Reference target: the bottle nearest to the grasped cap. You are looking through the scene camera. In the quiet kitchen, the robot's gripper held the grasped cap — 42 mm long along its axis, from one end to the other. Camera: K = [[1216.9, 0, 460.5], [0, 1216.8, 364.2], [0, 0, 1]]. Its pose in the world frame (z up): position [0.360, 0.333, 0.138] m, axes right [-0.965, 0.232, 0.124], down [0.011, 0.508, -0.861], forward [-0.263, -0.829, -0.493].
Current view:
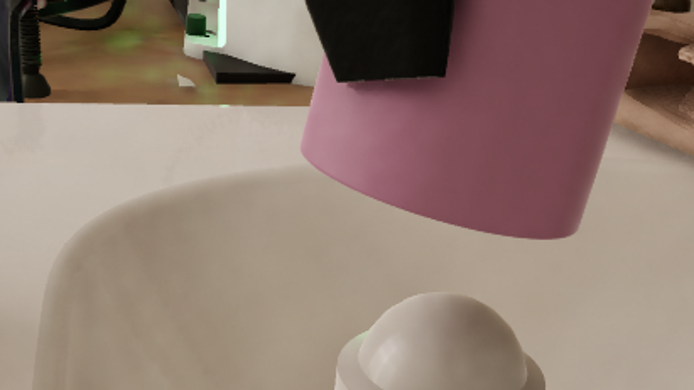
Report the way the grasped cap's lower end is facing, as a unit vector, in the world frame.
[0.19, 0.11, -0.98]
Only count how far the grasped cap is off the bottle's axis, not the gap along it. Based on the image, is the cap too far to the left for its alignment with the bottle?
Yes
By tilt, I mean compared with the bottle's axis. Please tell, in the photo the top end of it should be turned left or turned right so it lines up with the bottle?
left
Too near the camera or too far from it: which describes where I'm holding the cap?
Too near the camera.
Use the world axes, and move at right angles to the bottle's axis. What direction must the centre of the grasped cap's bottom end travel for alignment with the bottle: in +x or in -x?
-x
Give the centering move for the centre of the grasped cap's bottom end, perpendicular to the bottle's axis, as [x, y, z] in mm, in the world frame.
[-5.3, -5.9, 0.0]
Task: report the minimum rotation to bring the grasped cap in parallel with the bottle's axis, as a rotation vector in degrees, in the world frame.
[-6, 11, 0]
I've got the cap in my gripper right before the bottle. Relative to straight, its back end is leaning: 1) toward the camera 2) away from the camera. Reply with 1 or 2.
2
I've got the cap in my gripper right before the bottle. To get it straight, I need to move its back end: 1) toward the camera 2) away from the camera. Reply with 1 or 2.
1
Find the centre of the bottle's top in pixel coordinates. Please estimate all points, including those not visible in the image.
(451, 302)
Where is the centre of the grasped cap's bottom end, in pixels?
(440, 186)
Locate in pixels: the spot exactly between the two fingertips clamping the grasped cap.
(477, 59)
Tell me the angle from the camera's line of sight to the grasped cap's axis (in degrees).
78°
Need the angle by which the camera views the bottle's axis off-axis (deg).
63°
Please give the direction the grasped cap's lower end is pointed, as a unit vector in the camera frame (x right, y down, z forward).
[-0.28, 0.90, 0.34]
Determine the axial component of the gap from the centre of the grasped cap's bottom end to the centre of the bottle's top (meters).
0.020 m
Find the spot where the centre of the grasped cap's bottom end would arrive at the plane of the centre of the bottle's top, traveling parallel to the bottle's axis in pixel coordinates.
(423, 322)
